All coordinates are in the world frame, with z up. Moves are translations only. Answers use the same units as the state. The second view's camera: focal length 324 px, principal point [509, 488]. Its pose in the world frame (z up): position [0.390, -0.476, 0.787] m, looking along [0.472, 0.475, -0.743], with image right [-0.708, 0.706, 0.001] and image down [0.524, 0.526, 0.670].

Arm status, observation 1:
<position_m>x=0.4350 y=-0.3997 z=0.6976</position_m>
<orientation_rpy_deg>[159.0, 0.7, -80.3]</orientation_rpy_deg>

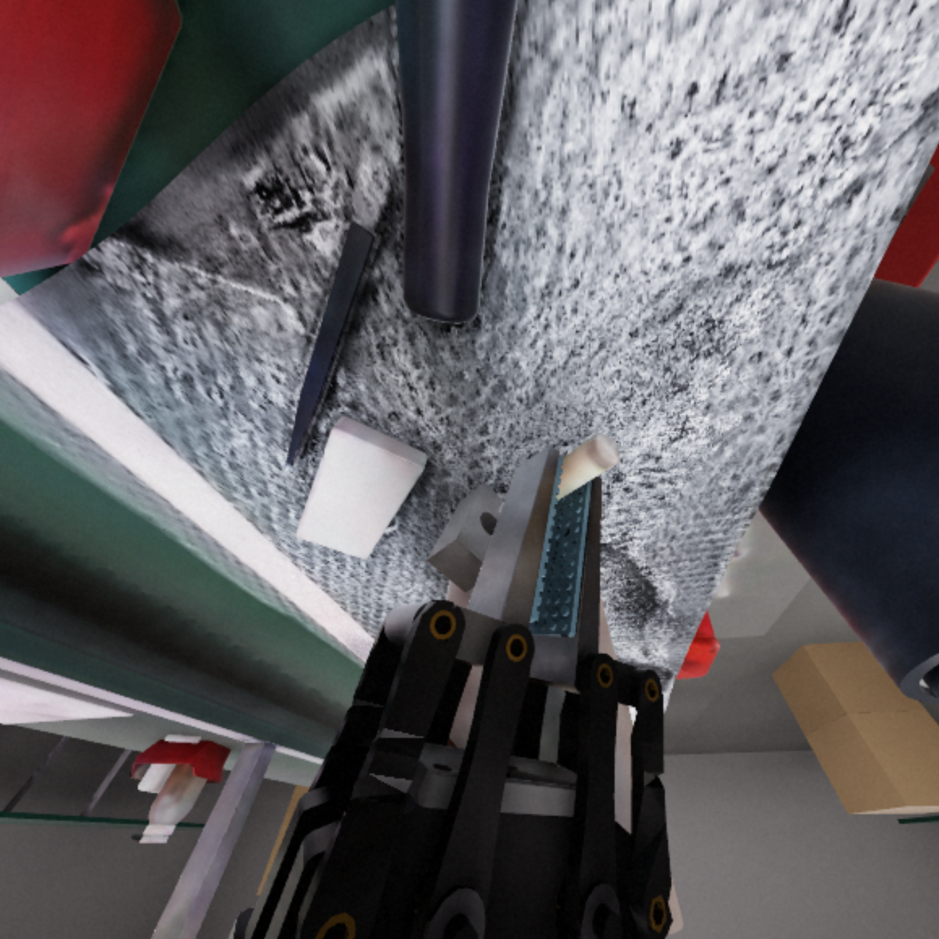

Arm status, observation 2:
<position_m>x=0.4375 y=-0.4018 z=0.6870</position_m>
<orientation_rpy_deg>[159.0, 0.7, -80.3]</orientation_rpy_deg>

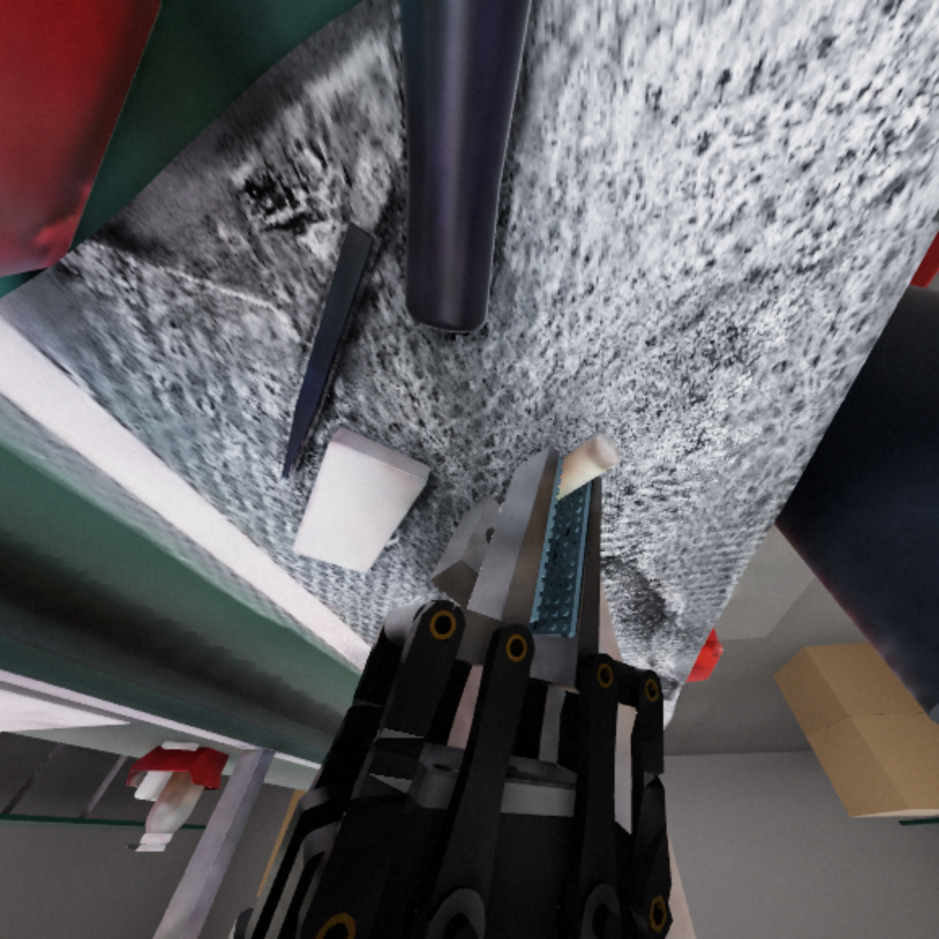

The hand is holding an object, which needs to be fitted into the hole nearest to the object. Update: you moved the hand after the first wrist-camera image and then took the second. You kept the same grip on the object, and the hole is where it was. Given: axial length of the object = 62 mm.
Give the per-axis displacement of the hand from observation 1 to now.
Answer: x=0.0025 y=-0.0021 z=-0.0106
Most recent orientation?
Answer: [159.0, 0.7, -80.3]
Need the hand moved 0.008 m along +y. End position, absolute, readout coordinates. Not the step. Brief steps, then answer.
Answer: Now at x=0.4375 y=-0.4018 z=0.6870
Move by x=0.0000 y=0.0080 z=0.0000
x: 0.4375 + 0.0000 = 0.4375
y: -0.4018 + 0.0080 = -0.3938
z: 0.6870 + 0.0000 = 0.6870
So: x=0.4375 y=-0.3938 z=0.6870
